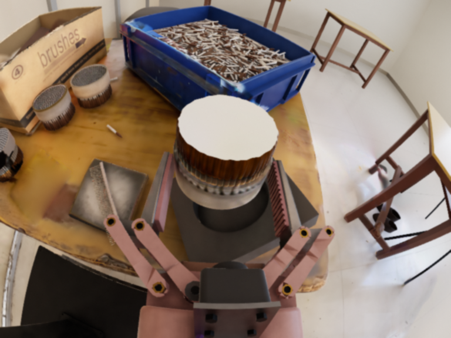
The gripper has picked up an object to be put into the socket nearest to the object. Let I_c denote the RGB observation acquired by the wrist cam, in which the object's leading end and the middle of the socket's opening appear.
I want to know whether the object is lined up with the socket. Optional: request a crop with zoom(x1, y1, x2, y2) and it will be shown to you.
zoom(140, 80, 340, 280)
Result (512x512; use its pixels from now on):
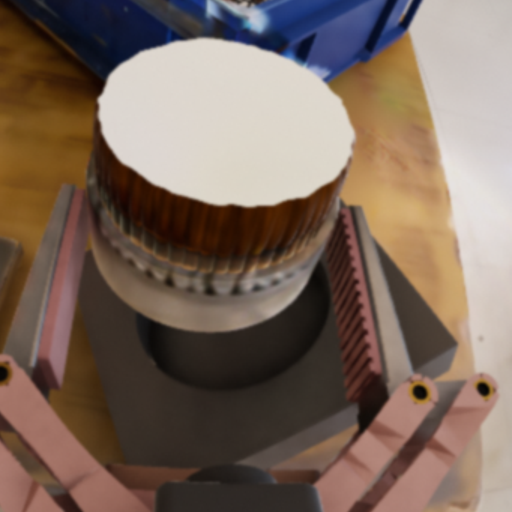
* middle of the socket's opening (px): (230, 299)
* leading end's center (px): (204, 231)
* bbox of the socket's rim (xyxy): [136, 224, 330, 390]
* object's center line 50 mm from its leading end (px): (224, 126)
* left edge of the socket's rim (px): (137, 332)
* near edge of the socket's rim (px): (261, 383)
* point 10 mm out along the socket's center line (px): (225, 285)
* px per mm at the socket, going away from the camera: 1.9
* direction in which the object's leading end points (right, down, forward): [-0.13, 0.61, 0.78]
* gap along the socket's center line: 45.4 mm
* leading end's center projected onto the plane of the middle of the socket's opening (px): (229, 300)
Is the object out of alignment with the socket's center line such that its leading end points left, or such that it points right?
left
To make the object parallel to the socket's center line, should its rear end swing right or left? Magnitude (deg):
left, 18°
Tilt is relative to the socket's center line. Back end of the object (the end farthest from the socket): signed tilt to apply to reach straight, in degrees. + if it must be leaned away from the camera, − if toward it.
9°
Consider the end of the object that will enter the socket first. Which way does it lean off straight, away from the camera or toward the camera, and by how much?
Away from the camera, 9°
